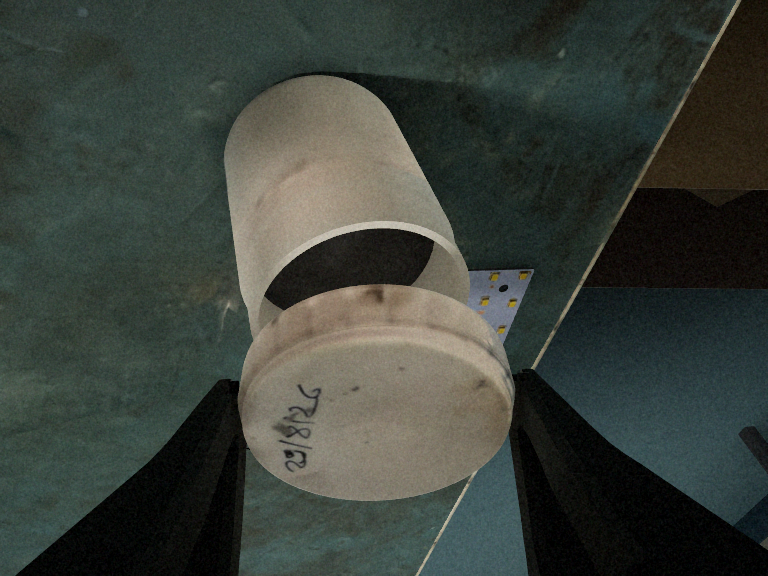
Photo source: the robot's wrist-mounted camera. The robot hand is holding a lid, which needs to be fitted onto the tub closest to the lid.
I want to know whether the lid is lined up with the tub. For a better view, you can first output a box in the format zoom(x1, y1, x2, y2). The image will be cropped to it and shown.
zoom(100, 100, 520, 520)
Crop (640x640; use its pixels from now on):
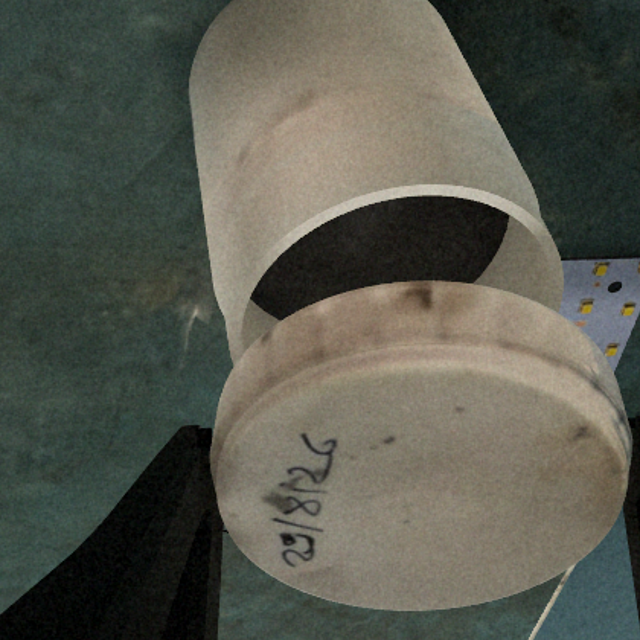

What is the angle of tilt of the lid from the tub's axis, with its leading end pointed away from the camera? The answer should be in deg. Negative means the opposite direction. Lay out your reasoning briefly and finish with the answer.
If it were straight, the lid would be seen about 53° from end-on
It's seen about 50° from end-on
Its back end leans 53 - 50 = 3° toward the camera, so its leading end points away from the camera
=> 3

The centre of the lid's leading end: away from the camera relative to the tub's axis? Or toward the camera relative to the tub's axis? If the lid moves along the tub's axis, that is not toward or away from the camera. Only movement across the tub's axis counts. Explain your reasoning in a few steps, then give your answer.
Leading end at (420, 424), tub at (401, 321)
Gap along the axis ≈ 10.4 mm
Pushed straight on, it lands at (405, 375)
Its miss has a component of 52.6 px away from the camera
Scale that way ≈ 4.15 px/mm
Offset = 52.6 / 4.15 = 12.7 mm
=> Away

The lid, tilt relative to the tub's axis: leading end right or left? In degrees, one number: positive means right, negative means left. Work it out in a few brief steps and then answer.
Leading end at (420, 424)
10 mm back along its center line: (422, 475)
If it were straight, that would be at (436, 475)
The difference has a component of 12.8 px left
At about 6.67 px/mm, that's 12.8 / 6.67 = 1.9 mm
Its back end leans asin(1.9 / 10) = 11° that way, so its leading end points right
=> 11

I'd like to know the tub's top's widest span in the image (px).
344 px

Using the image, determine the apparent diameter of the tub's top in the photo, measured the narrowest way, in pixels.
234 px

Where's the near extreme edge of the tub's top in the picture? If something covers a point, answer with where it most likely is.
(362, 194)

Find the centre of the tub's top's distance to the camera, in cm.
16.0 cm

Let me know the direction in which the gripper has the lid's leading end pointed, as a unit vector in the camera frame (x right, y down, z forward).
[-0.05, -0.68, 0.73]

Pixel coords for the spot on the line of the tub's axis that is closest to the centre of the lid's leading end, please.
(417, 370)
